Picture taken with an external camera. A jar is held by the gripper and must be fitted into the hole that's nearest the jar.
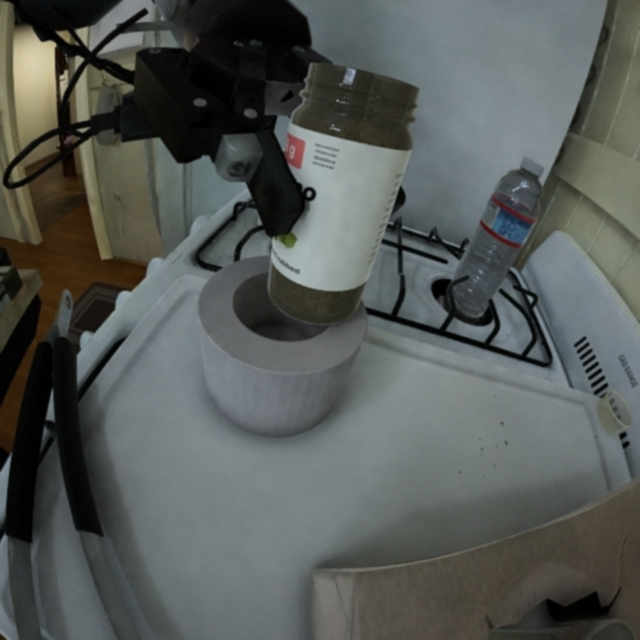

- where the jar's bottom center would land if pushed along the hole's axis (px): x=312, y=296
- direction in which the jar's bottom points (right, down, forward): [-0.19, 0.71, 0.68]

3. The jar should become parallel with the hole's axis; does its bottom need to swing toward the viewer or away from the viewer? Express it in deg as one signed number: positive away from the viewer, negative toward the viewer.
0.2
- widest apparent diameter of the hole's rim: 103 px
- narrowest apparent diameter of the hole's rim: 68 px
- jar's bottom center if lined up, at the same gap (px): x=284, y=300

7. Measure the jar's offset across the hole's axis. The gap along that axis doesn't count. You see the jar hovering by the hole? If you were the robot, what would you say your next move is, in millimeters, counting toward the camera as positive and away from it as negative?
+8.4 mm
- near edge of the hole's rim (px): x=275, y=340
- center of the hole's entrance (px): x=284, y=302
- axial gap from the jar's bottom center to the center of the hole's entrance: 1.5 mm
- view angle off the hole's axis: 48.9°
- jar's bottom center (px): x=313, y=294

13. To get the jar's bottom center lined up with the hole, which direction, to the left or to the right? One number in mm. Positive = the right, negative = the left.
-12.8

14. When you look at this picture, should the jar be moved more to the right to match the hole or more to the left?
left
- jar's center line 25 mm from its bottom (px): x=323, y=250

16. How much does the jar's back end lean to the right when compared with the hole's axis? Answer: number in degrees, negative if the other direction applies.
-0.3
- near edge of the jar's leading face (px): x=308, y=325
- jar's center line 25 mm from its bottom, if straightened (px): x=323, y=250
